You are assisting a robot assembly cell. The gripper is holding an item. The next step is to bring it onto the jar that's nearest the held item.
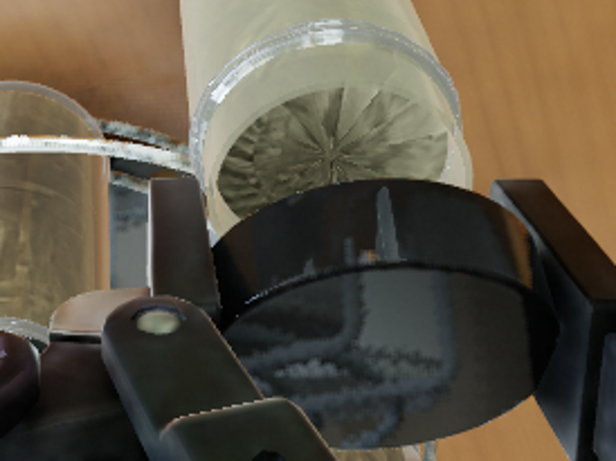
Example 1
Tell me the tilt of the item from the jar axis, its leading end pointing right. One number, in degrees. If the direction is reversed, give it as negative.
4.4

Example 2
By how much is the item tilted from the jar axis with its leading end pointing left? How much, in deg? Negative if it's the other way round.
-4.4

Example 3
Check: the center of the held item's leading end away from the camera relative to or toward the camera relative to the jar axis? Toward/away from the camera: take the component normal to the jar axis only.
Toward

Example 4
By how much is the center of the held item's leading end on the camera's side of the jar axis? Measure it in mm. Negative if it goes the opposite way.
2

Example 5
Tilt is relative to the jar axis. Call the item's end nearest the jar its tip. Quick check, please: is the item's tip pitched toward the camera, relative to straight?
Yes

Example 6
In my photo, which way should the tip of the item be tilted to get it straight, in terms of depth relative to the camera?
Away from the camera
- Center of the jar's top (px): (339, 193)
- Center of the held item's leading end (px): (364, 283)
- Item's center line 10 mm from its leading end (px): (376, 351)
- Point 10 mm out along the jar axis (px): (351, 236)
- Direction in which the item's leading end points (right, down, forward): [-0.01, -0.66, 0.75]

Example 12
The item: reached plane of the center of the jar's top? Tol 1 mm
No
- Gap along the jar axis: 22 mm
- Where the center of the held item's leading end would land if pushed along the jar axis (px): (337, 181)
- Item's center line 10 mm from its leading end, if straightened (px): (379, 338)
